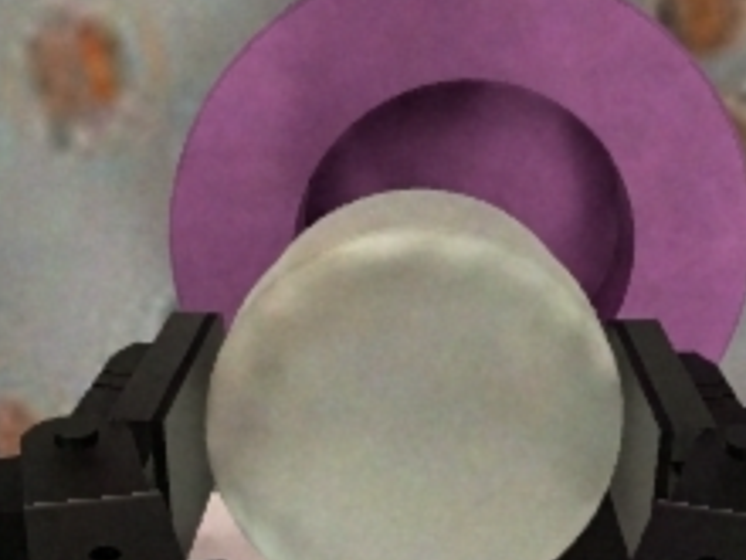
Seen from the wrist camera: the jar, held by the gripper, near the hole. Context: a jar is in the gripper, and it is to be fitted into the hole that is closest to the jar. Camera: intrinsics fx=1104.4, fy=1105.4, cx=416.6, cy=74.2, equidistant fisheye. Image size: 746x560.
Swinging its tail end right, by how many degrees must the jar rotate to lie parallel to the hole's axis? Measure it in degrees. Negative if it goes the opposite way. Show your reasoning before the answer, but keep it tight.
Leading end at (413, 352)
30 mm back along its center line: (409, 443)
If it were straight, that would be at (407, 447)
The difference has a component of 2.2 px right
At about 7.91 px/mm, that's 2.2 / 7.91 = 0.3 mm
Its tail end leans asin(0.3 / 30) = 1° that way, so its leading end points left
Answer: -1

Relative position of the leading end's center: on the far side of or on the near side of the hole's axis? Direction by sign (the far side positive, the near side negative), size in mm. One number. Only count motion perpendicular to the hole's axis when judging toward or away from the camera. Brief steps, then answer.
Leading end at (413, 352), hole at (463, 255)
Gap along the axis ≈ 21.0 mm
Pushed straight in, it lands at (417, 302)
Its miss has a component of 47.0 px to the far side
Scale that way ≈ 5.54 px/mm
Offset = 47.0 / 5.54 = 8.5 mm
Answer: +8.5

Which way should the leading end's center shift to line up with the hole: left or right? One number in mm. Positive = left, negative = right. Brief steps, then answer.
Leading end at (413, 352), hole at (463, 255)
Gap along the axis ≈ 21.0 mm
Pushed straight in, it lands at (417, 302)
Its miss has a component of 45.2 px left
Scale that way ≈ 5.94 px/mm
Offset = 45.2 / 5.94 = 7.6 mm
Answer: -7.6

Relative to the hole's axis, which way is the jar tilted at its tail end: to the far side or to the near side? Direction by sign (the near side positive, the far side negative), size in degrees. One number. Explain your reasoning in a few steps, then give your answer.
If it were straight, the jar would be seen about 24° from end-on
It's seen about 23° from end-on
Its tail end leans 24 - 23 = 1° to the near side, so its leading end points to the far side
Answer: +1
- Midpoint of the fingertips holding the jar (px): (414, 391)
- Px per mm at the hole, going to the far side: 5.6
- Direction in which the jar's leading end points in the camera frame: [0.02, -0.15, 0.99]
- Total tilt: 1 degree
